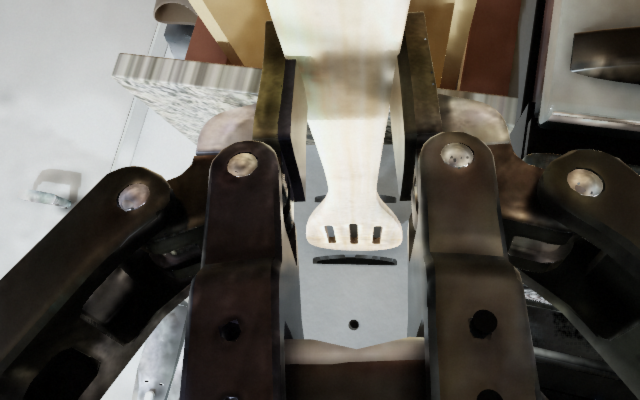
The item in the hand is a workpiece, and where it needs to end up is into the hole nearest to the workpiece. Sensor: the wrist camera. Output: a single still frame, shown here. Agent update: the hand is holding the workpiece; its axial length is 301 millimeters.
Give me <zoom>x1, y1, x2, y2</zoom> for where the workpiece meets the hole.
<zoom>270, 120, 440, 290</zoom>
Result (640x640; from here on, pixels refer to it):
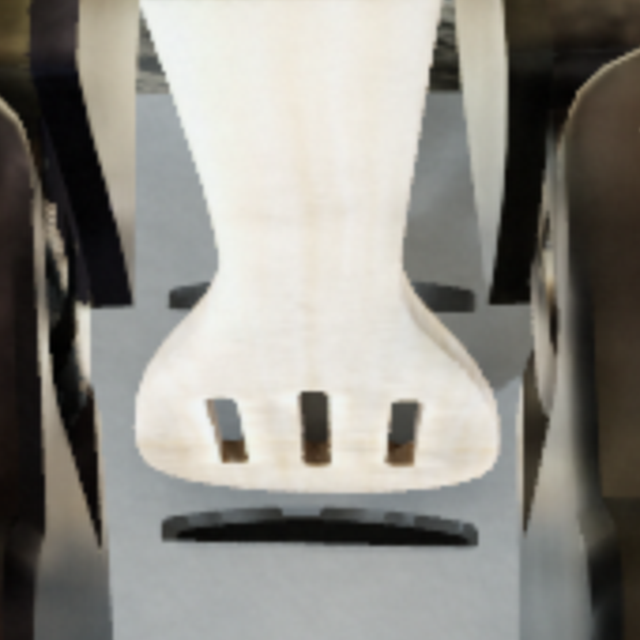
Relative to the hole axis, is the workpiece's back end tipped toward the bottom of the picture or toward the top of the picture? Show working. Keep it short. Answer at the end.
Leading end at (317, 482)
50 mm back along its center line: (315, 422)
If it were straight, that would be at (309, 444)
The difference has a component of 22.3 px toward the top of the picture
At about 6.49 px/mm, that's 22.3 / 6.49 = 3.4 mm
Its back end leans asin(3.4 / 50) = 4° that way, so its leading end points toward the bottom of the picture
Answer: Up
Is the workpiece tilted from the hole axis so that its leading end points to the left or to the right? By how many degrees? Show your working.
Leading end at (317, 482)
50 mm back along its center line: (315, 422)
If it were straight, that would be at (309, 444)
The difference has a component of 6.6 px to the right
At about 6.55 px/mm, that's 6.6 / 6.55 = 1.0 mm
Its back end leans asin(1.0 / 50) = 1° that way, so its leading end points to the left
Answer: Left, 1°
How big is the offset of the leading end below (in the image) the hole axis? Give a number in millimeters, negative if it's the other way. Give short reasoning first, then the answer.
Leading end at (317, 482), hole at (318, 525)
Gap along the axis ≈ 1.4 mm
Pushed straight in, it lands at (318, 483)
Its miss has a component of 41.5 px toward the top of the picture
Scale that way ≈ 5.52 px/mm
Offset = 41.5 / 5.52 = 7.5 mm
Answer: -7.5
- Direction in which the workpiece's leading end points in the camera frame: [0.08, 0.29, 0.95]
